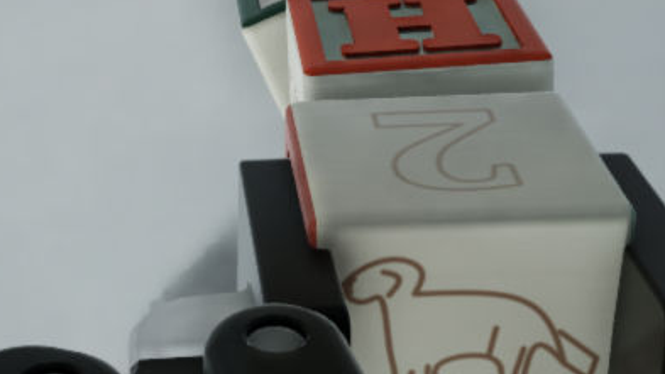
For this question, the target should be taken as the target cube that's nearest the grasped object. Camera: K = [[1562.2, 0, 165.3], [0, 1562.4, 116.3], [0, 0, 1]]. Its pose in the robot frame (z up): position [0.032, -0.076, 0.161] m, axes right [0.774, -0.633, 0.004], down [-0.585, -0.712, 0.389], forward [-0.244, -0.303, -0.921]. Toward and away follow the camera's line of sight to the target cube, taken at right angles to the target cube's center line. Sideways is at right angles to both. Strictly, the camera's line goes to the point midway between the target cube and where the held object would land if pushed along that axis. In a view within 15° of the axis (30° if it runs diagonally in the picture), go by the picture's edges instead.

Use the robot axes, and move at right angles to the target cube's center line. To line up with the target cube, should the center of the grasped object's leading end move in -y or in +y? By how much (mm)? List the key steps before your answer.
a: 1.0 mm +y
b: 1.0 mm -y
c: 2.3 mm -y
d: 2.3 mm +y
Move right ≈ 2.5 mm, along [0.95, -0.31, 0.00]
Move away from the camera ≈ 1.6 mm, along [-0.31, -0.95, 0.00]
y: 2.5 × -0.31 + 1.6 × -0.95 = -2.3 mm
Answer: c

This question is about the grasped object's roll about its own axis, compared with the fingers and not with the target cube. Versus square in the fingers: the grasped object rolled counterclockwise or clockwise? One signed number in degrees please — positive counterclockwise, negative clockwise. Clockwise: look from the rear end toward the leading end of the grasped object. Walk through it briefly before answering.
Across its leading end, its midline runs from [284, 217] to [553, 207]
Square in the fingers, that would run from [284, 215] to [553, 209]
So it's rolled about 1° counterclockwise
Answer: 1

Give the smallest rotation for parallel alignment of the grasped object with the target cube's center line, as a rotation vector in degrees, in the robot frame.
[0, -1, 0]

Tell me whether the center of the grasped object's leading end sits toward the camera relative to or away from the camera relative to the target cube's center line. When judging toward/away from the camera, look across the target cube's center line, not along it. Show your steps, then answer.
Leading end at [418, 212], target cube at [430, 182]
Gap along the axis ≈ 9.2 mm
Pushed straight on, it lands at [407, 178]
Its miss has a component of 11.8 px toward the camera
Scale that way ≈ 7.44 px/mm
Offset = 11.8 / 7.44 = 1.6 mm
Answer: toward

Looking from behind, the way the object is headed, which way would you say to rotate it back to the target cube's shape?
Counterclockwise.

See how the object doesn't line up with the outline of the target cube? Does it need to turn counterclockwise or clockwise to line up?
counterclockwise

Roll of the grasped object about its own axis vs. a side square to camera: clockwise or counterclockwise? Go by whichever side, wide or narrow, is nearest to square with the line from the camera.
clockwise

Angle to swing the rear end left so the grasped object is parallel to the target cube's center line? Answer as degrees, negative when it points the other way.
1

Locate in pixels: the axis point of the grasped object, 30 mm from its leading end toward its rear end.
[470, 347]

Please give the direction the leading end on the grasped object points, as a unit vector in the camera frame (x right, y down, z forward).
[-0.02, -0.38, 0.92]

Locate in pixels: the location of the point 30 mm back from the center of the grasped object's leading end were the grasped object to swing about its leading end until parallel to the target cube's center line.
[465, 349]

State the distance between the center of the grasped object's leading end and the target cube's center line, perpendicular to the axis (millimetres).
2.9 mm
